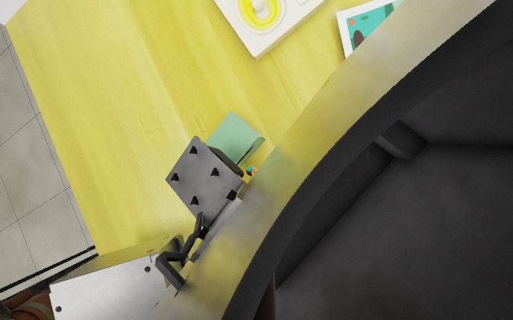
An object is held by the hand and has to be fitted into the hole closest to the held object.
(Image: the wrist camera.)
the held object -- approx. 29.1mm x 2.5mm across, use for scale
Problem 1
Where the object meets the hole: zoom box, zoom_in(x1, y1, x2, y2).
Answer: zoom_in(190, 110, 290, 210)
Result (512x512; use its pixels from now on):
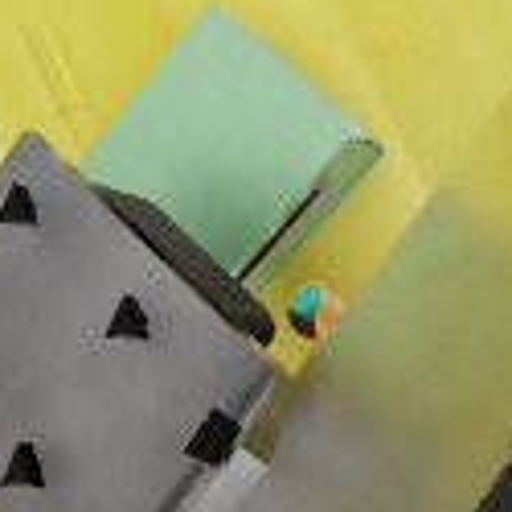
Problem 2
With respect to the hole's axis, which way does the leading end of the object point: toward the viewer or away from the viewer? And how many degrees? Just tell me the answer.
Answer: toward, 7°
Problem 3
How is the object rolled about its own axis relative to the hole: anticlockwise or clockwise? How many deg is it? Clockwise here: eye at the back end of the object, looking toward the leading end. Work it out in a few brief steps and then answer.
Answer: Across its leading end, its midline runs from (282, 310) to (306, 278)
Matched to the hole, that would run from (282, 310) to (306, 278)
So it's rolled about 0°
So: 0°
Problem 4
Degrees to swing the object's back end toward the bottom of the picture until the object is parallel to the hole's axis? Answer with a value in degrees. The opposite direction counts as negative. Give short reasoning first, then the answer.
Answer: Leading end at (294, 294)
10 mm back along its center line: (338, 328)
If it were straight, that would be at (333, 334)
The difference has a component of 7.1 px toward the top of the picture
At about 5.63 px/mm, that's 7.1 / 5.63 = 1.3 mm
Its back end leans asin(1.3 / 10) = 7° that way, so its leading end points toward the bottom of the picture
So: 7
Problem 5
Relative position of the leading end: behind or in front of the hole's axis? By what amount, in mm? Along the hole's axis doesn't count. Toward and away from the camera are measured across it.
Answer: Unclear from this view: probably between 5.0 mm in front and 11.0 mm behind. I'd look again from closer, or from another side.
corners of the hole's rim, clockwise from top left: (314, 189), (322, 190), (204, 323), (192, 327)
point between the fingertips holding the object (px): (409, 383)
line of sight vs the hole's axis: 78°
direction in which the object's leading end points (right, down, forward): [-0.80, -0.60, 0.00]
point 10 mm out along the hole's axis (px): (297, 298)
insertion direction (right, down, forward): [-0.71, -0.69, 0.14]
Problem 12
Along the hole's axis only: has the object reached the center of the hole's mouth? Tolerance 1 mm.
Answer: no
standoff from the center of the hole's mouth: 8.3 mm
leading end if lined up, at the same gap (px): (290, 292)
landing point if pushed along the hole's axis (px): (261, 262)
